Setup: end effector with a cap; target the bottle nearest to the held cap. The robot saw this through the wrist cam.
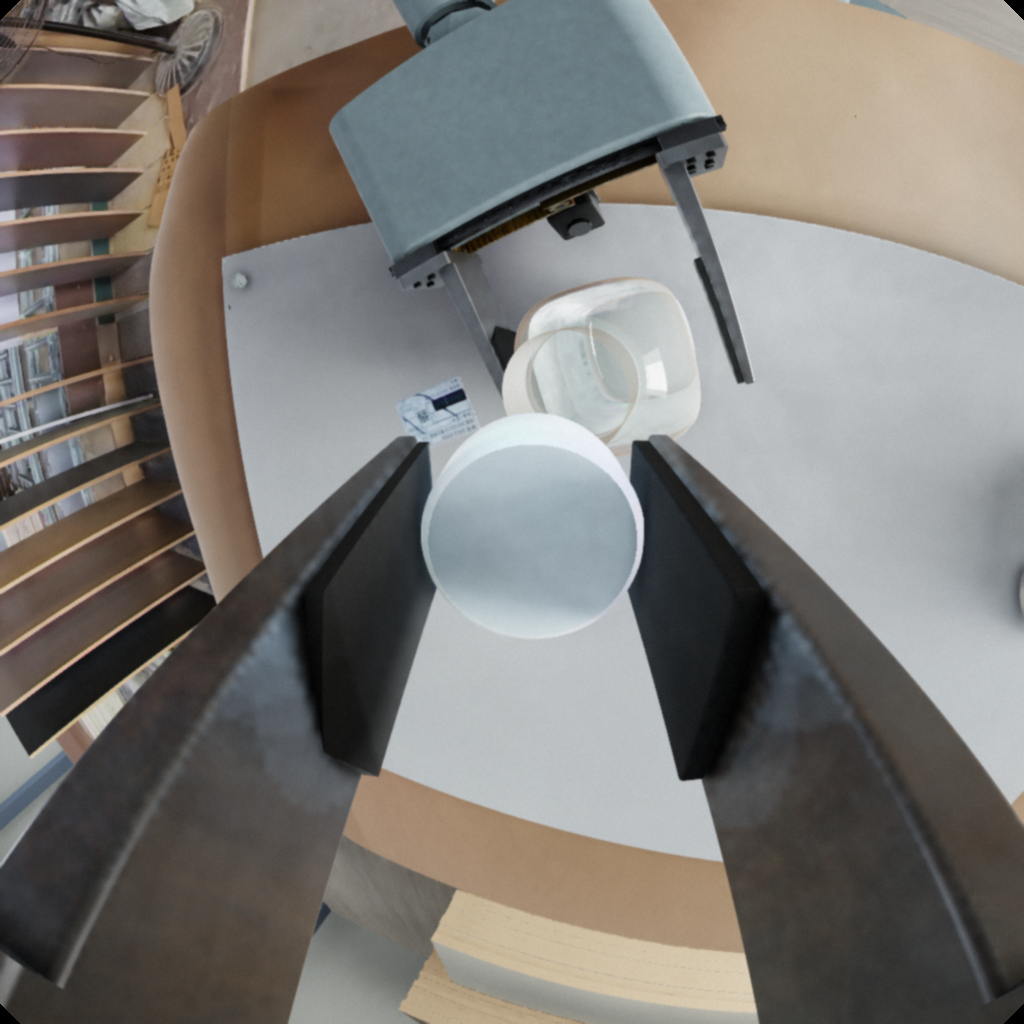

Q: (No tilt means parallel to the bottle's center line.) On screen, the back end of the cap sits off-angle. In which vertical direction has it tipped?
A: Up

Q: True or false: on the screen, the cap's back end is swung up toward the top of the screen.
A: True

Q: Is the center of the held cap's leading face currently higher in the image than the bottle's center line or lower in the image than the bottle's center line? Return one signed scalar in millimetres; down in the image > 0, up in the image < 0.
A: 17

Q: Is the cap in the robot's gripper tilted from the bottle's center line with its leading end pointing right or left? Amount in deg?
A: 17.9° left

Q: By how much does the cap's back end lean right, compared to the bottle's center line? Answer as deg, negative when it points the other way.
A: 17.9

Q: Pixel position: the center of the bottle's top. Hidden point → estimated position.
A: [563, 394]

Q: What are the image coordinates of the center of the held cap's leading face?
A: [533, 505]

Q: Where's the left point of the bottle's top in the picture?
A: [502, 390]

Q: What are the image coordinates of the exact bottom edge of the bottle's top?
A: [561, 457]

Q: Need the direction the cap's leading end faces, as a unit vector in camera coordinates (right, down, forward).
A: [0.05, -0.35, 0.94]

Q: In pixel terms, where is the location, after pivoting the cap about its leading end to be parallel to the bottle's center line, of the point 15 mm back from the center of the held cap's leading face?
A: [506, 537]

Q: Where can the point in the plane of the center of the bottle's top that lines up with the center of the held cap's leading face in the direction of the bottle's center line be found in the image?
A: [572, 459]

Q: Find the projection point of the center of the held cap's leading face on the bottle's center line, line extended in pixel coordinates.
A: [520, 423]
